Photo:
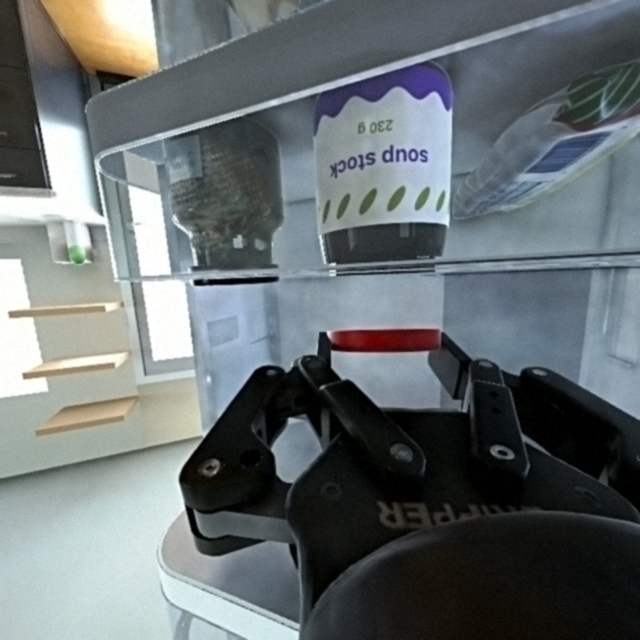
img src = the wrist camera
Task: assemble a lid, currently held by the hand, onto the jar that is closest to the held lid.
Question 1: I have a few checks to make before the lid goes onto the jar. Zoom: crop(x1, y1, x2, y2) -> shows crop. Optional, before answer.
crop(270, 210, 460, 400)
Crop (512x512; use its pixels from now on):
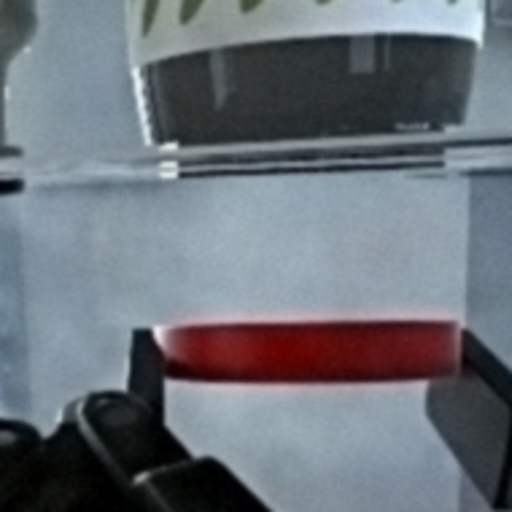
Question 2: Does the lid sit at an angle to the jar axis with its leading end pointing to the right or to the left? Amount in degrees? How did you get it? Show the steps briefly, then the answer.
Leading end at [299, 324]
10 mm back along its center line: [301, 370]
If it were straight, that would be at [299, 368]
The difference has a component of 1.6 px to the right
At about 4.69 px/mm, that's 1.6 / 4.69 = 0.3 mm
Its rear end leans asin(0.3 / 10) = 2° that way, so its leading end points to the left
Answer: 2° left
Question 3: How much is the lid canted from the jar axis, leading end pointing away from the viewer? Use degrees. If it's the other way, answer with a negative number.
13
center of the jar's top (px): [298, 173]
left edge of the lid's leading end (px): [155, 327]
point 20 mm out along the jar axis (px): [297, 267]
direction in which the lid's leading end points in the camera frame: [-0.02, -1.00, 0.05]
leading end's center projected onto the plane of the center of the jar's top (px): [300, 173]
